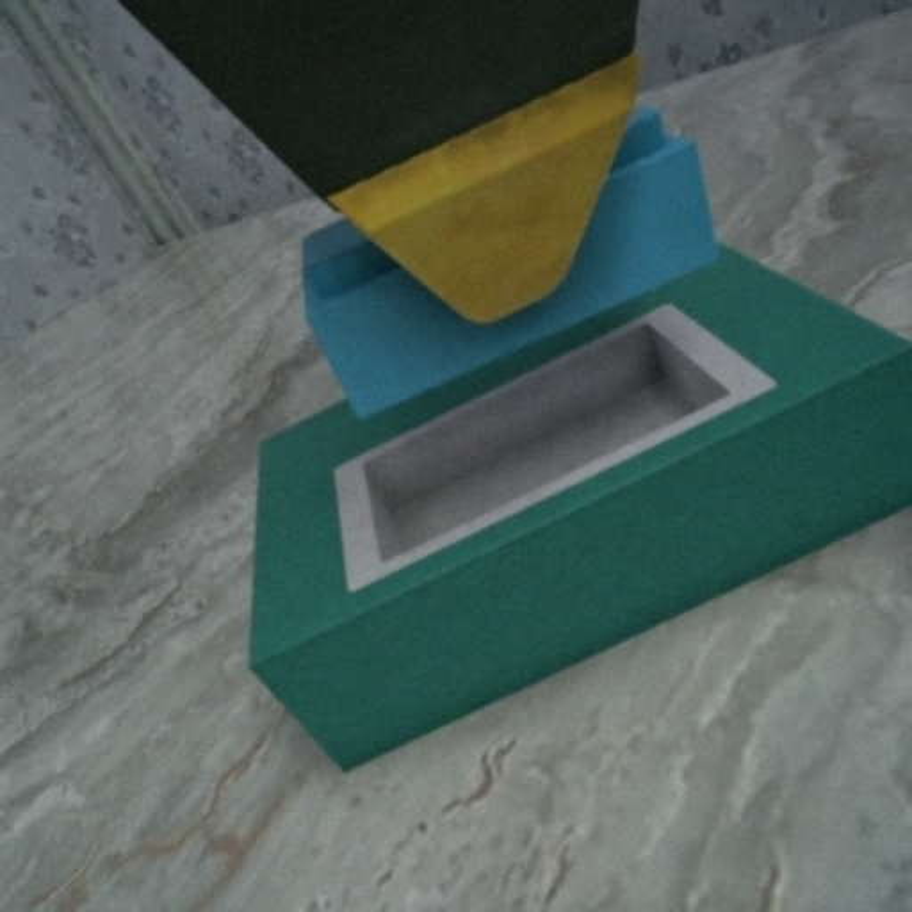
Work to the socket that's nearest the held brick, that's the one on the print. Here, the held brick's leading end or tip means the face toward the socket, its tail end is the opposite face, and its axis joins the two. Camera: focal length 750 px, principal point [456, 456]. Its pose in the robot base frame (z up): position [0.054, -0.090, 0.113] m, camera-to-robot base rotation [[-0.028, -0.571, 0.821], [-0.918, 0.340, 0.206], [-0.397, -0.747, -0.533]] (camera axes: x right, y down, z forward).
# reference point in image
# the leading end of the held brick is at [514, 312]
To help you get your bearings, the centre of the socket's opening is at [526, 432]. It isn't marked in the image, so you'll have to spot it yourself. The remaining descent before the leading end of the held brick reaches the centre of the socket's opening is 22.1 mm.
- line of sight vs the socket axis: 57.0°
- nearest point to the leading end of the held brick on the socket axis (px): [482, 336]
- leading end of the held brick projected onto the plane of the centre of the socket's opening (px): [554, 409]

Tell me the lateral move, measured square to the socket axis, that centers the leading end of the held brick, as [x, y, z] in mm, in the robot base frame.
[-4.1, 6.3, 0.0]

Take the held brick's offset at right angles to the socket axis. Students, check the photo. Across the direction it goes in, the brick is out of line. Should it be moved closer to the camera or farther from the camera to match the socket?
Closer

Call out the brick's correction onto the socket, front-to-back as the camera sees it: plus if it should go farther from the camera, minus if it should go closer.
-3.5 mm

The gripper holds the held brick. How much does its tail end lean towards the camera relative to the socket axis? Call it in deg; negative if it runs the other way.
-3.7

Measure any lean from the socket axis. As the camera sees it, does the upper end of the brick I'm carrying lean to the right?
Yes

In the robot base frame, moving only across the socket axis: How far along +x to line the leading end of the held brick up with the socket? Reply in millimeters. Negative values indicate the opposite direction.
-4.1

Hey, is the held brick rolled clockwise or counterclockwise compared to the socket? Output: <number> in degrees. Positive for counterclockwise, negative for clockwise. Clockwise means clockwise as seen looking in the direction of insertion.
1.1

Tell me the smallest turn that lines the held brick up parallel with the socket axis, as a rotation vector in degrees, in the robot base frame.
[-2, -4, 0]

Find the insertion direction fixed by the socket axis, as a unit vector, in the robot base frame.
[0.00, 0.00, -1.00]

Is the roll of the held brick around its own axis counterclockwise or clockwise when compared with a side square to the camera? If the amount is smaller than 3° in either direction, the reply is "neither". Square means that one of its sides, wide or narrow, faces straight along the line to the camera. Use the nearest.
counterclockwise
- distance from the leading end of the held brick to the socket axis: 7.5 mm
